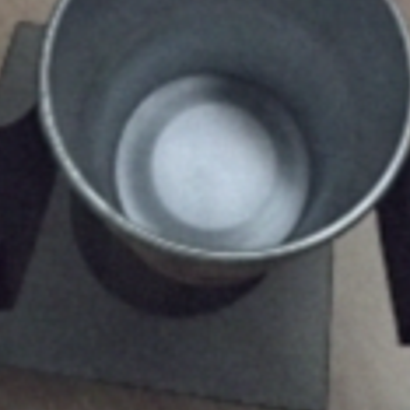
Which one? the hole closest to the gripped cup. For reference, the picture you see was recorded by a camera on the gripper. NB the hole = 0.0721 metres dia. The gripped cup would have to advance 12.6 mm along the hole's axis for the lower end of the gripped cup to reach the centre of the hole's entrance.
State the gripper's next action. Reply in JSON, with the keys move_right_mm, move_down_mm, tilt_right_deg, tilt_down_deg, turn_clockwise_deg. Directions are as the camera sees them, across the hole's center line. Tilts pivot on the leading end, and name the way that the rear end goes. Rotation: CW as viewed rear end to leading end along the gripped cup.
{"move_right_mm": -9.5, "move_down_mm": 5.3, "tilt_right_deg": 0, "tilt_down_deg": 0, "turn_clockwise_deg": 0}
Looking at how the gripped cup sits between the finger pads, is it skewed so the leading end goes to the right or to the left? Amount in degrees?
1° right
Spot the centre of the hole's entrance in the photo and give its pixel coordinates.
(182, 192)
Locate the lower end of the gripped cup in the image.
(213, 165)
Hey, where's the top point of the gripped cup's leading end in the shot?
(214, 65)
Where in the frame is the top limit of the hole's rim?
(186, 87)
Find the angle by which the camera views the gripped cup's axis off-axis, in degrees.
15
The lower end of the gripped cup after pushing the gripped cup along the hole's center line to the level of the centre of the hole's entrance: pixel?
(212, 176)
